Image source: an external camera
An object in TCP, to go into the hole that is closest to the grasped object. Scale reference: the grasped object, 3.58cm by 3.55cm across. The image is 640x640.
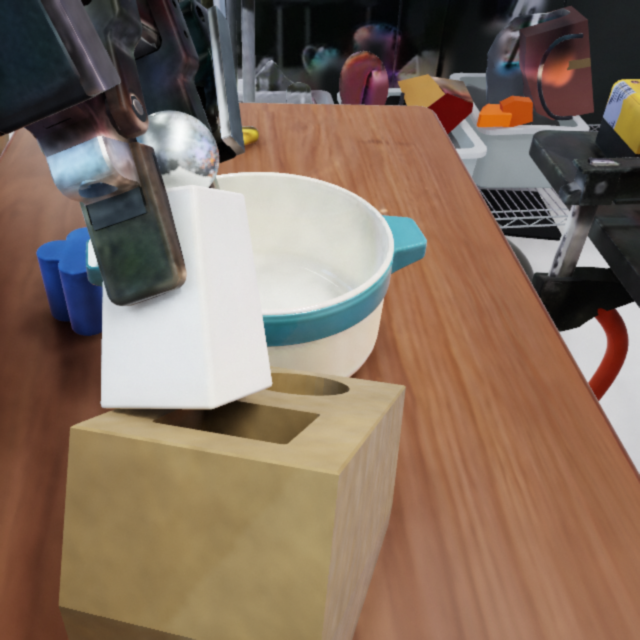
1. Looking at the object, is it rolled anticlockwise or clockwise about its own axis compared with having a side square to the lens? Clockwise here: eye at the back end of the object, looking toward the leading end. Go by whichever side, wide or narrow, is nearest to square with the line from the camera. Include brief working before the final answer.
Across its leading end, its midline runs from (138, 397) to (246, 397)
Square to the camera, that would run from (125, 403) to (253, 391)
So it's rolled about 33° clockwise
Answer: Clockwise
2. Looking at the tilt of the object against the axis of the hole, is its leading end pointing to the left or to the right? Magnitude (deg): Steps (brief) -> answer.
Leading end at (190, 397)
50 mm back along its center line: (176, 220)
If it were straight, that would be at (205, 220)
The difference has a component of 29.0 px to the left
At about 3.67 px/mm, that's 29.0 / 3.67 = 7.9 mm
Its back end leans asin(7.9 / 50) = 9° that way, so its leading end points to the right
Answer: 9 deg right
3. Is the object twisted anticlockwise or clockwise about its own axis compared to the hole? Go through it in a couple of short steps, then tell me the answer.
Across its leading end, its midline runs from (138, 397) to (246, 397)
Matched to the hole, that would run from (133, 399) to (250, 396)
So it's rolled about 8° clockwise
Answer: Clockwise
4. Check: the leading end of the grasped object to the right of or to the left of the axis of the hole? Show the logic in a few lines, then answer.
Leading end at (190, 397), hole at (241, 417)
Gap along the axis ≈ 3.5 mm
Pushed straight in, it lands at (189, 409)
Its miss has a component of 52.4 px to the left
Scale that way ≈ 3.59 px/mm
Offset = 52.4 / 3.59 = 14.6 mm
Answer: Left
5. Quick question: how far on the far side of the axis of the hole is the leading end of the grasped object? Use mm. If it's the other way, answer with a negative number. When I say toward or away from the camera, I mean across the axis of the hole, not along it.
+5.2
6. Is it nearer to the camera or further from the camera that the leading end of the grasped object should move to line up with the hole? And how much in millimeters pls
5.2 mm nearer
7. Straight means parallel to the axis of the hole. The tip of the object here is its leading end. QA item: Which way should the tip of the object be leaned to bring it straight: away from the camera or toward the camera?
The tip should be leaned 4° away from the camera.
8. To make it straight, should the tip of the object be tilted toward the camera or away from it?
The tip should be tilted 4° away from the camera.
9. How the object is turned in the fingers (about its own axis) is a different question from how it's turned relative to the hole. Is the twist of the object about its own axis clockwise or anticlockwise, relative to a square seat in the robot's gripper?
Clockwise
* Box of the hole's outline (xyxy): [149, 396, 321, 445]
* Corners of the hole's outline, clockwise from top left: (149, 421), (206, 396), (321, 414), (286, 445)
